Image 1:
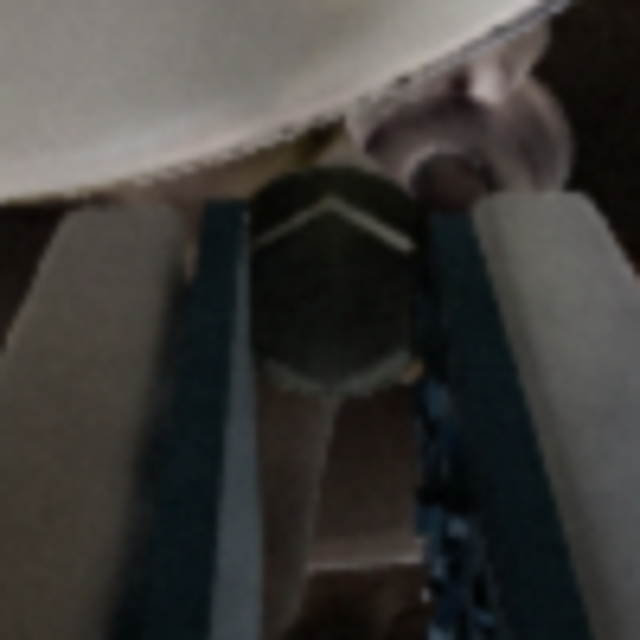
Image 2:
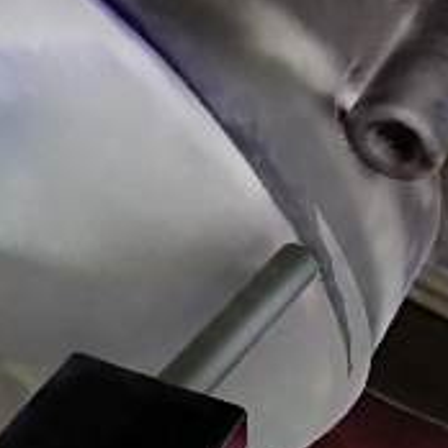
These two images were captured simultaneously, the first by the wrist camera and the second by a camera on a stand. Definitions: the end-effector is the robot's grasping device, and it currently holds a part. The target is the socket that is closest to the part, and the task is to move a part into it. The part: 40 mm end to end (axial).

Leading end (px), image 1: (348, 192)
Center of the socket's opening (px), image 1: (445, 190)
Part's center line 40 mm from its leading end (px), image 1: (329, 302)
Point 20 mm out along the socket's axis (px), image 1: (400, 238)
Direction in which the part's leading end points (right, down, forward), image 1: [0.07, -0.33, 0.94]
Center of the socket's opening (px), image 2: (390, 144)
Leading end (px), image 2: (301, 259)
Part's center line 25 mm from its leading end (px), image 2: (188, 380)
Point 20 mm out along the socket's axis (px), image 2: (324, 246)
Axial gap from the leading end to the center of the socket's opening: 20.8 mm
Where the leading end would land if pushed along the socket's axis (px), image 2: (370, 155)
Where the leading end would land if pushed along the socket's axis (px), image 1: (402, 148)

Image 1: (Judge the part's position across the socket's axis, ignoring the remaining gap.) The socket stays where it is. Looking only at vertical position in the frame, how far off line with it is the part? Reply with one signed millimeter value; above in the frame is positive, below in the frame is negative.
+3.2 mm

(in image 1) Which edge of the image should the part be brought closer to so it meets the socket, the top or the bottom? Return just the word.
bottom

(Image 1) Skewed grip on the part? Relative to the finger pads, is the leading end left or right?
Right

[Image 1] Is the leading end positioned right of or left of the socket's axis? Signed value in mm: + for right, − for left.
-3.5

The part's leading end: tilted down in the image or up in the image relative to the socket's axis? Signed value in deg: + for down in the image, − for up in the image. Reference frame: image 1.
2

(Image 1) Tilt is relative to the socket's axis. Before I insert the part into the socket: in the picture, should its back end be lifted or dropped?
Dropped

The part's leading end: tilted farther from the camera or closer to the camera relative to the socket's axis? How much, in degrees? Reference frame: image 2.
Farther, 9°

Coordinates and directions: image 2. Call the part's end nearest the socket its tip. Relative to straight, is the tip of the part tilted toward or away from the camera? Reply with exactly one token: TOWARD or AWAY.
AWAY
